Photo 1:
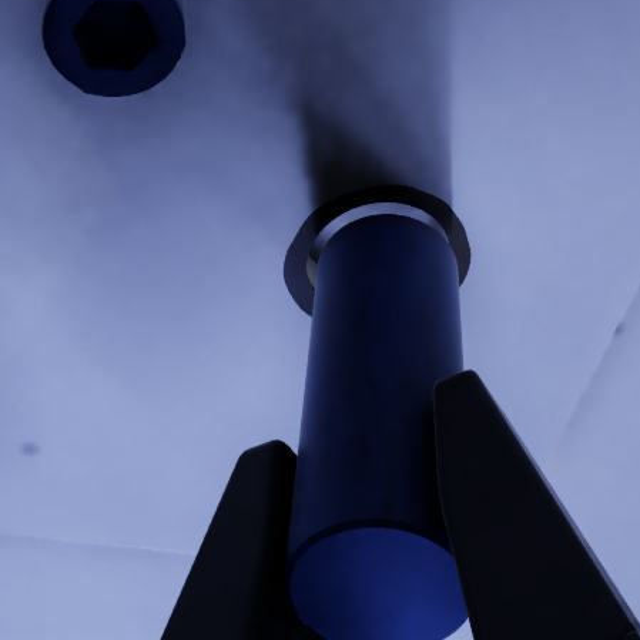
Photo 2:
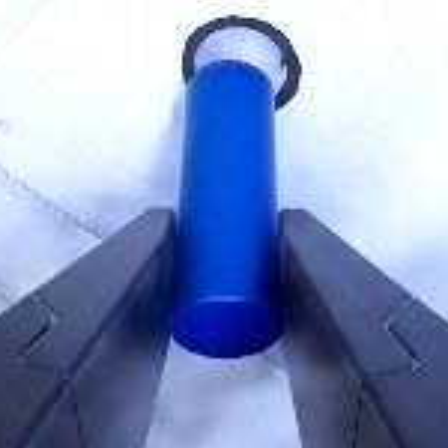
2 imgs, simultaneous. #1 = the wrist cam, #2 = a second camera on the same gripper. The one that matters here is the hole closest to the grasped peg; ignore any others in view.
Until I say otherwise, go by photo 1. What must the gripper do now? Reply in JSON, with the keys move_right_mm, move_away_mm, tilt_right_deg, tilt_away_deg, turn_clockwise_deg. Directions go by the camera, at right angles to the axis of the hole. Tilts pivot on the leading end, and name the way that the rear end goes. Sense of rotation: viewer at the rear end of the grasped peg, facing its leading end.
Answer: {"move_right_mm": -0.7, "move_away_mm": 2.2, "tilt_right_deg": 9, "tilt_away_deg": 7, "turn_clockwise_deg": 0}
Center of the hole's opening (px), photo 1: [378, 262]
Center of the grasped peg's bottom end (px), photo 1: [387, 271]
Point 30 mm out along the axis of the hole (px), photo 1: [423, 439]
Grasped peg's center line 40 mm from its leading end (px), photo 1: [378, 514]
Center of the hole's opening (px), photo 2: [239, 69]
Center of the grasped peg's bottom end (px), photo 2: [229, 93]
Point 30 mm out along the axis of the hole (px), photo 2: [216, 171]
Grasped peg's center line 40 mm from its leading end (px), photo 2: [228, 276]
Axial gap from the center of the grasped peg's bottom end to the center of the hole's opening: 5 mm
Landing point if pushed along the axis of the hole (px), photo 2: [233, 78]
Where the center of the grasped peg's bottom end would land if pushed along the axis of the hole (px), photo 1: [380, 246]
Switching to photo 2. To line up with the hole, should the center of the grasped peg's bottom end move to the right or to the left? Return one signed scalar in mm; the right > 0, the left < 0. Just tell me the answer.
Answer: 1
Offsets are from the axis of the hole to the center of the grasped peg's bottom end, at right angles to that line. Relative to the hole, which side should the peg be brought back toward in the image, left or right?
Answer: Right
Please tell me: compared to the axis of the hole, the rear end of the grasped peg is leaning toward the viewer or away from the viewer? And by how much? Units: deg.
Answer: Away, 7°
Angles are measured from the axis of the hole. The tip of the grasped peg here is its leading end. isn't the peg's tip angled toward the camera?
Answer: yes
